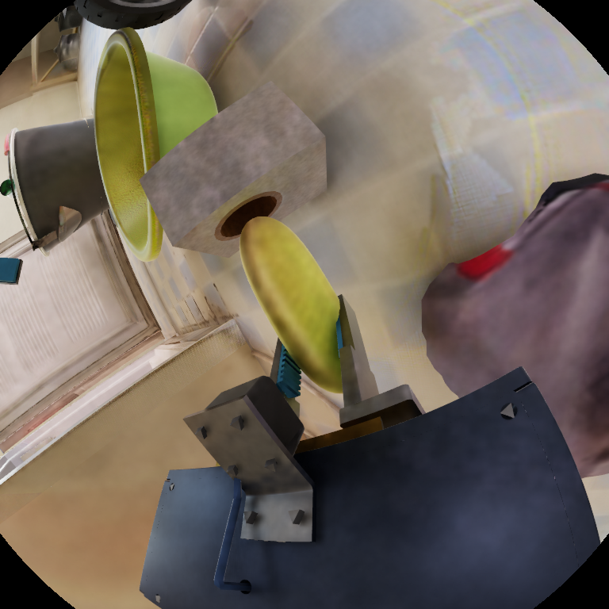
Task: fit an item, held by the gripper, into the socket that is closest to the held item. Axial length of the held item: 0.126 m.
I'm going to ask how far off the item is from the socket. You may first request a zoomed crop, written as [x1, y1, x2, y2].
[150, 180, 390, 420]
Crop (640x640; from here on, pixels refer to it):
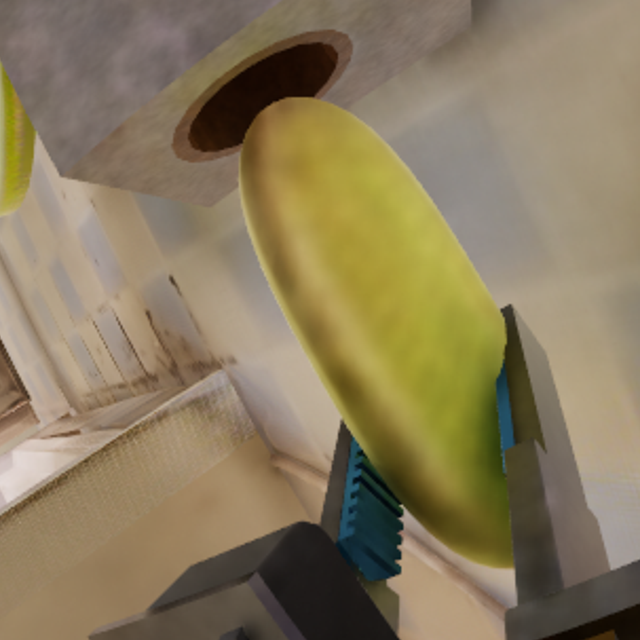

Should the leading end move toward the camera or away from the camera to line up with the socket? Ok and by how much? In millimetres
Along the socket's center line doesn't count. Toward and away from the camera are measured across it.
0.6 mm toward

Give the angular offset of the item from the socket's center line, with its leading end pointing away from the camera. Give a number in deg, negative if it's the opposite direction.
4.9

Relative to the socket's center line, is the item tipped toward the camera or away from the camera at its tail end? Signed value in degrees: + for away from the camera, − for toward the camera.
-4.9

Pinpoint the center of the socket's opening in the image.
(264, 99)

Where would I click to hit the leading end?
(275, 108)

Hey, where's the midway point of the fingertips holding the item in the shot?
(444, 375)

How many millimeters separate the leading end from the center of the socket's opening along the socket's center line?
3.5 mm

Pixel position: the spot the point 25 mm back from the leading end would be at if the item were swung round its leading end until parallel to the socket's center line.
(329, 188)

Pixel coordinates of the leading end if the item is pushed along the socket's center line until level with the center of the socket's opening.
(268, 98)
